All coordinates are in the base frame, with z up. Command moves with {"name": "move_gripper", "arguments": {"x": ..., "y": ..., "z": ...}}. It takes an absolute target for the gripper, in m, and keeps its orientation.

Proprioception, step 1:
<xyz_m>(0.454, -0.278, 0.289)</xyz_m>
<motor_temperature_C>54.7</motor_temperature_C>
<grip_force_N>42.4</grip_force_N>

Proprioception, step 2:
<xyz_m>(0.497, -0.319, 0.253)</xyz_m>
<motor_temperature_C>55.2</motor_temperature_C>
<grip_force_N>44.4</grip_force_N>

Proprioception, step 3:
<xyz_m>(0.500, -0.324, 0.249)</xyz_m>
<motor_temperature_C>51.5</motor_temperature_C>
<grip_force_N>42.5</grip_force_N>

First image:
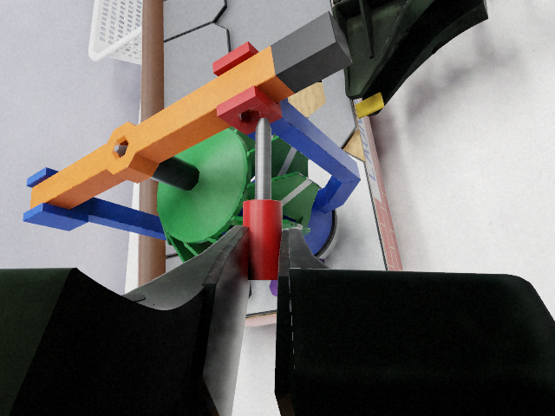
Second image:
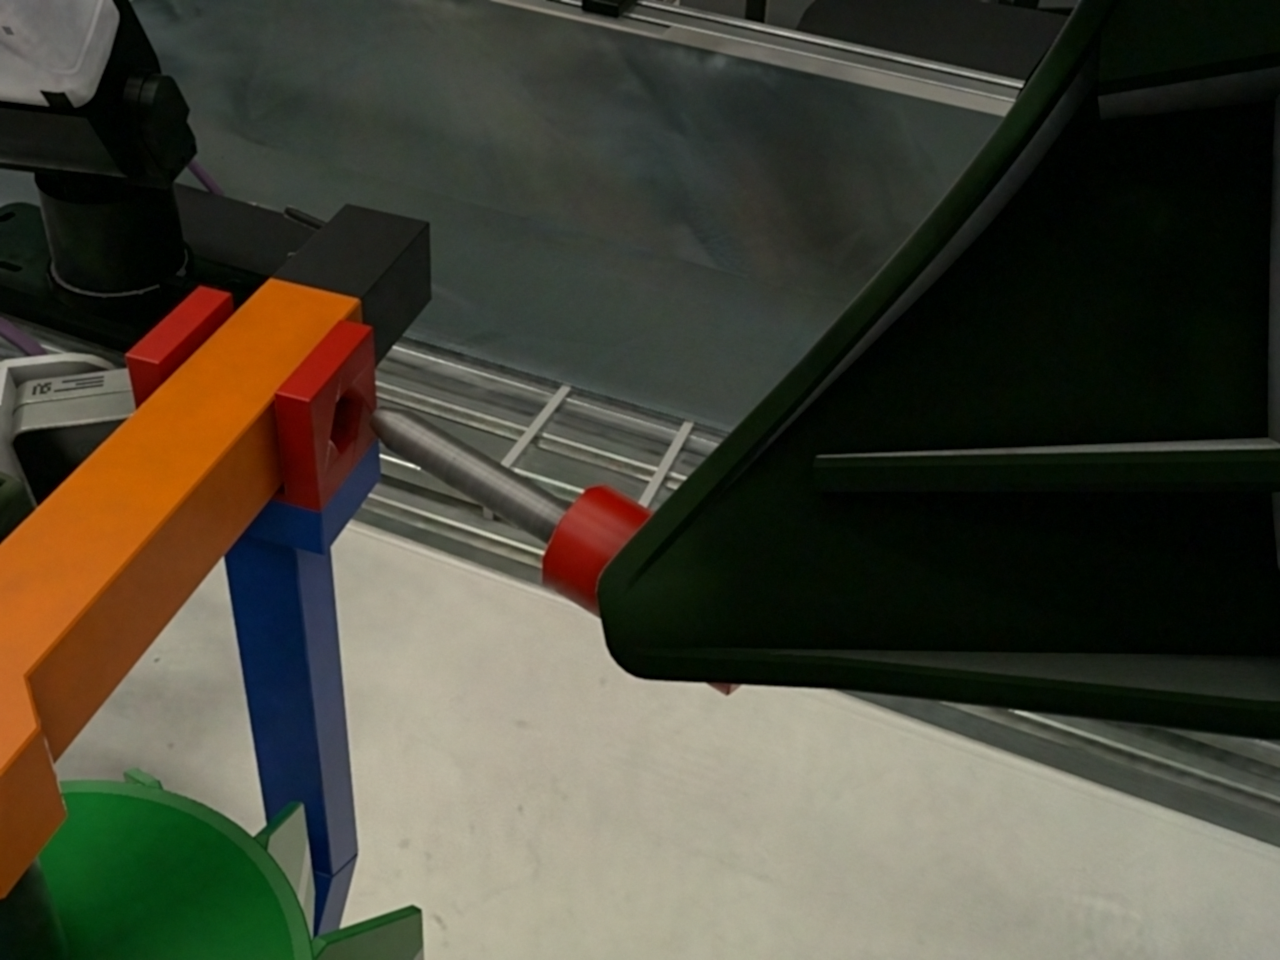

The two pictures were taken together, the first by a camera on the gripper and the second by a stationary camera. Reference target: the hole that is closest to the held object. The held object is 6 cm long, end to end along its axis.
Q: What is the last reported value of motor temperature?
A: 51.5 C
